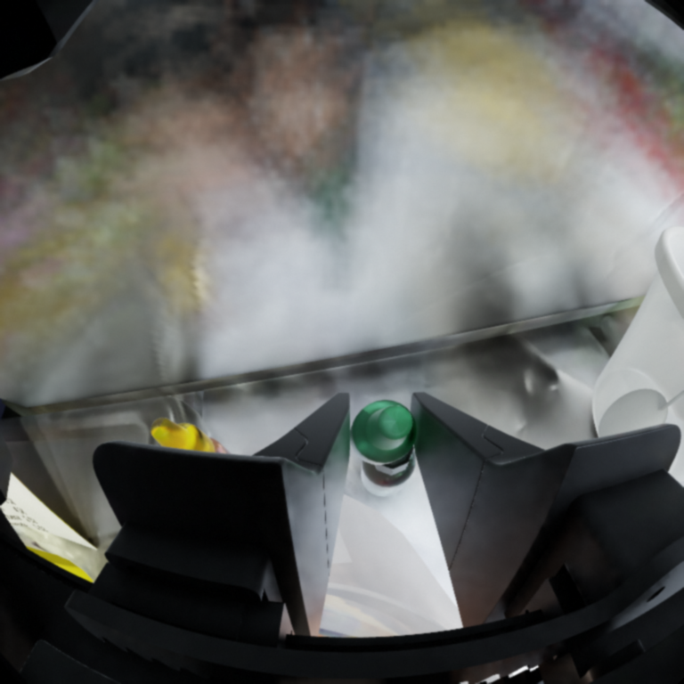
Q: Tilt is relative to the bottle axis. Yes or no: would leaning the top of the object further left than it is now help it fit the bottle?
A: yes
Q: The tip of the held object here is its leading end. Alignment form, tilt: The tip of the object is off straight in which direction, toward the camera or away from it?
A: The tip is off straight by 11° away from the camera.
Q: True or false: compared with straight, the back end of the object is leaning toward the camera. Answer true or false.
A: true
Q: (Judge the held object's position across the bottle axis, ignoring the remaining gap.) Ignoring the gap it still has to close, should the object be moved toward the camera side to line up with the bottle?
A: Yes
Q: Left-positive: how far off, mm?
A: 5 mm
